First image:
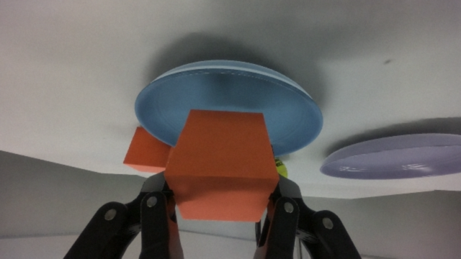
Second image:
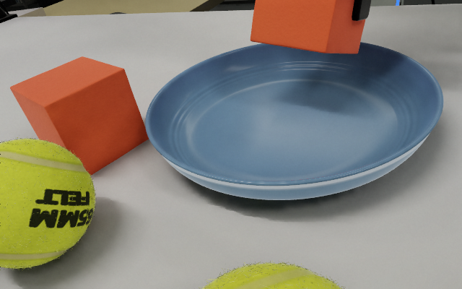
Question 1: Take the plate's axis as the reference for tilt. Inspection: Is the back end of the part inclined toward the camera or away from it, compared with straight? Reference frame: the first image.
The back end is inclined 22.4° toward the camera.

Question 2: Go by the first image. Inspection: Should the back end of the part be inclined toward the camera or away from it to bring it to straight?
The back end should be inclined 22.4° away from the camera.

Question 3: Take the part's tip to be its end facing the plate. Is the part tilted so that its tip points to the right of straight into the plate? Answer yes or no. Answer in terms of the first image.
no

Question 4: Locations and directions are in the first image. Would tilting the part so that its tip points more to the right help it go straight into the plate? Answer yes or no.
yes

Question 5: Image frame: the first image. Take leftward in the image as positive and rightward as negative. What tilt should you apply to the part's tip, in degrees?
-1.6°

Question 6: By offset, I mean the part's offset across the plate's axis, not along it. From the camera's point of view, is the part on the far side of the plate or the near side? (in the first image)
The near side

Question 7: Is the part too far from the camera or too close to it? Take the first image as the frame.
Too close to the camera, by 34.9 mm.

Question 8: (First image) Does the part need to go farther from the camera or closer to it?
Farther from the camera, by 34.9 mm.

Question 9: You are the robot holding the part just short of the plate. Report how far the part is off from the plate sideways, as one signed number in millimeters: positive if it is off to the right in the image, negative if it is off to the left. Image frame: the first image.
-1.7 mm

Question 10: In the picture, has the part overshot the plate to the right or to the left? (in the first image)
It has overshot to the left.

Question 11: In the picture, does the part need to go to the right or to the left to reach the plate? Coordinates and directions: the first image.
It needs to go to the right.
